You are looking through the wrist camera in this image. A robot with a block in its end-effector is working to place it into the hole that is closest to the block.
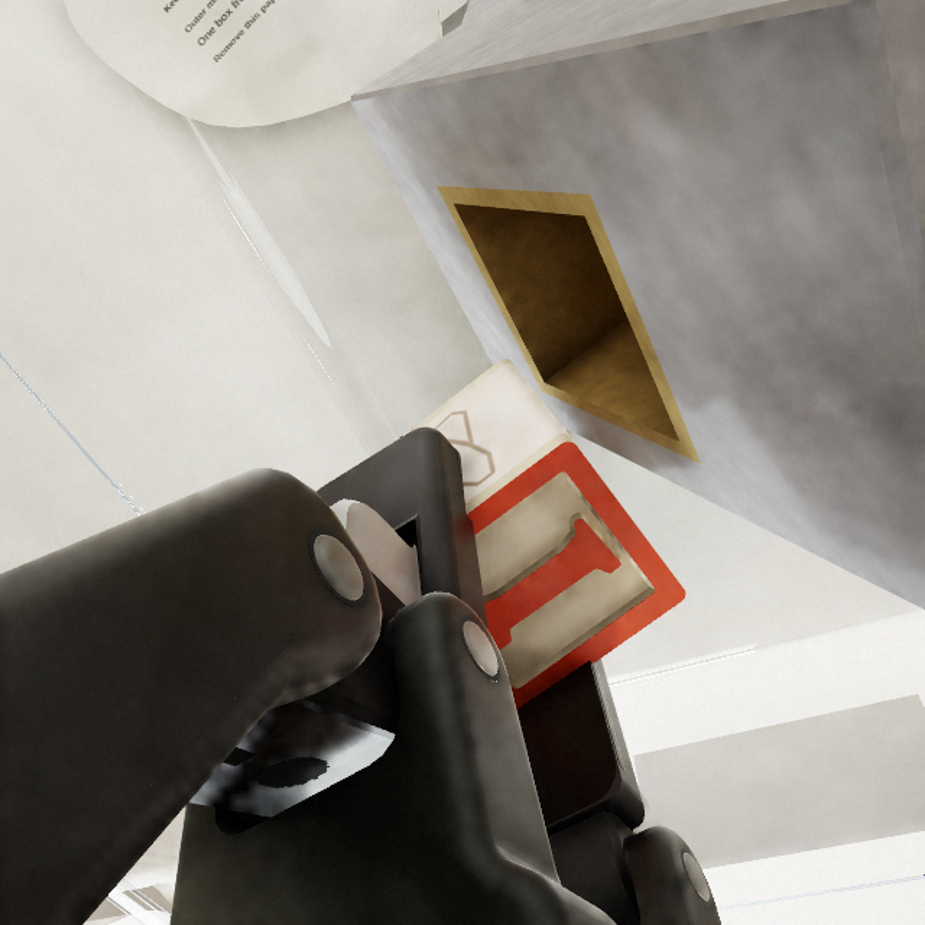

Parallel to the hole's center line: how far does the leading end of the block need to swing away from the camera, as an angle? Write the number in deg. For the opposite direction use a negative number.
17
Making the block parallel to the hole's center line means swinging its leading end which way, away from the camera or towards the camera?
away
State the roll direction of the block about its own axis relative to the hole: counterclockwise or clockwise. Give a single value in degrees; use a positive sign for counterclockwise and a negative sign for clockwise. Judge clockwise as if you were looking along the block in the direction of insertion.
4
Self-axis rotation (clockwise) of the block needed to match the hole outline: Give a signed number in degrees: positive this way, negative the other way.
4
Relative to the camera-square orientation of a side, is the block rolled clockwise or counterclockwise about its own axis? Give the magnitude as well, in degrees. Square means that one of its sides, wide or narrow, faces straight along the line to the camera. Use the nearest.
clockwise, 32 deg
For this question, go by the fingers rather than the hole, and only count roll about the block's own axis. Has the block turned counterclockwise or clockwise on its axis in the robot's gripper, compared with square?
counterclockwise
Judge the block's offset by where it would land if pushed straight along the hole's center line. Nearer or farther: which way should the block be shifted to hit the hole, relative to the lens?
Nearer
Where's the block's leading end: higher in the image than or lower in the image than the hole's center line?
lower
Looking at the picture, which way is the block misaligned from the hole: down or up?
Down
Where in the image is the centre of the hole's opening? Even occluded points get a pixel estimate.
[560, 316]
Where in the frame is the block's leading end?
[592, 468]
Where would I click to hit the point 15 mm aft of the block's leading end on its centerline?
[505, 532]
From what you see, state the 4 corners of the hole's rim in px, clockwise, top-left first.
[453, 203], [584, 216], [680, 441], [544, 382]
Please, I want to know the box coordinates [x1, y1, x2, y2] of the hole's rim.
[453, 203, 680, 441]
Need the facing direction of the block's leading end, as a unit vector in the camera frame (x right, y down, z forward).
[0.79, -0.60, -0.11]
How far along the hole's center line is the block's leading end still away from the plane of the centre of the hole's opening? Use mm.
7.0 mm
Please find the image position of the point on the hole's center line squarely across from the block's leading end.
[519, 346]
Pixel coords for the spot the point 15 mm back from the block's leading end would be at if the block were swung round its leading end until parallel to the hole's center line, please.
[508, 535]
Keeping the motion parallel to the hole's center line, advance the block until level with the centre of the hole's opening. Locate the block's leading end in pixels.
[630, 437]
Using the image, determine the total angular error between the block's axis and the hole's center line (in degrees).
17 deg
